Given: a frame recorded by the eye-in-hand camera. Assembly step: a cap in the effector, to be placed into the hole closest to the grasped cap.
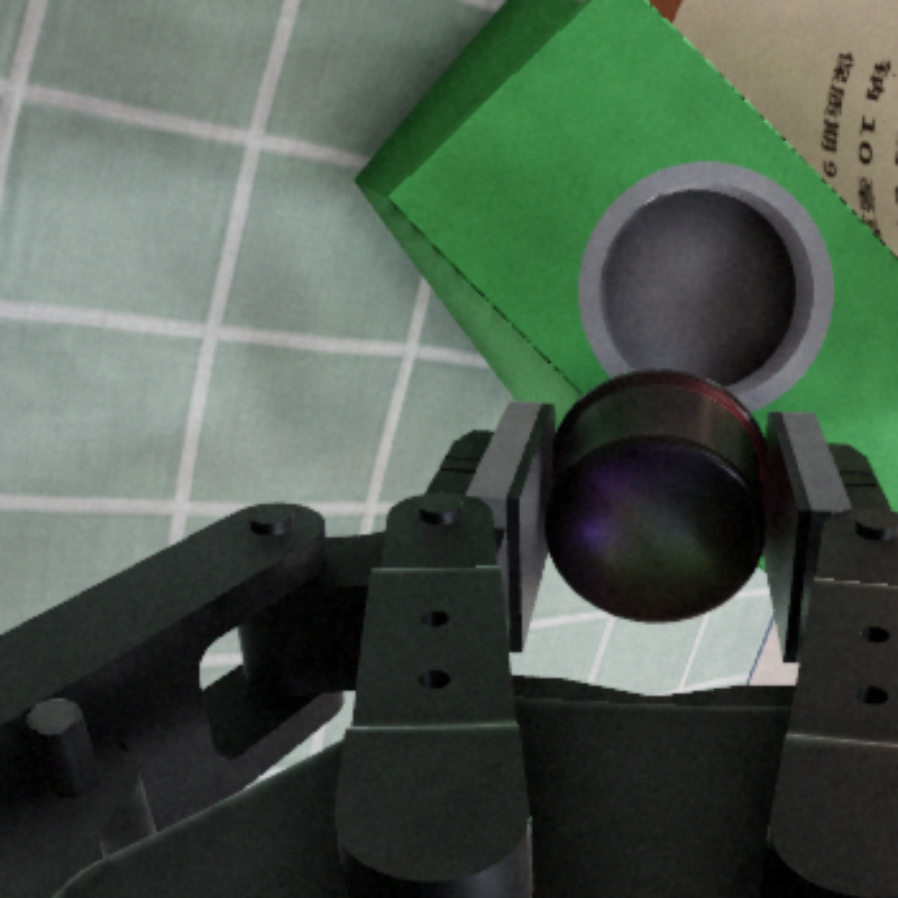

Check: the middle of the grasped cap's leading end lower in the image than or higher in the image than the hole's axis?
Lower
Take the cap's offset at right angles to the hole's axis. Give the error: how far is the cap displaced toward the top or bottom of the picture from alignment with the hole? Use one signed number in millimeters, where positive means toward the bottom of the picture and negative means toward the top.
+27.0 mm
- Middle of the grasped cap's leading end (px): (659, 468)
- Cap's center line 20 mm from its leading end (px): (654, 536)
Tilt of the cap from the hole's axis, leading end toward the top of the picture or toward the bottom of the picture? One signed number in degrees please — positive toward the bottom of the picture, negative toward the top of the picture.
-18
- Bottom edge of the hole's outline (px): (708, 399)
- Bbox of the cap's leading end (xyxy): [551, 367, 769, 559]
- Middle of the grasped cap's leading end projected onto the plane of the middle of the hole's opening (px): (652, 456)
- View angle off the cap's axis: 28 degrees
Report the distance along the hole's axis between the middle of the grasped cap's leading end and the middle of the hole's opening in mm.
Unclear from nearly end-on: roughly 0 to 14 mm. A look from the side would settle it.
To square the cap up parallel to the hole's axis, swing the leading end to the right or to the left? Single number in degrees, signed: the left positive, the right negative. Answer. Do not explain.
8
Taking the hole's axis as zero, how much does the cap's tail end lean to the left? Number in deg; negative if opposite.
8
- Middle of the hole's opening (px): (708, 291)
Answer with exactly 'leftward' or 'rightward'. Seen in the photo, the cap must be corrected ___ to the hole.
rightward
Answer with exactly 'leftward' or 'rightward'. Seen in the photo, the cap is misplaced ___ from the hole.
leftward
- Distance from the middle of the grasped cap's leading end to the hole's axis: 28.6 mm
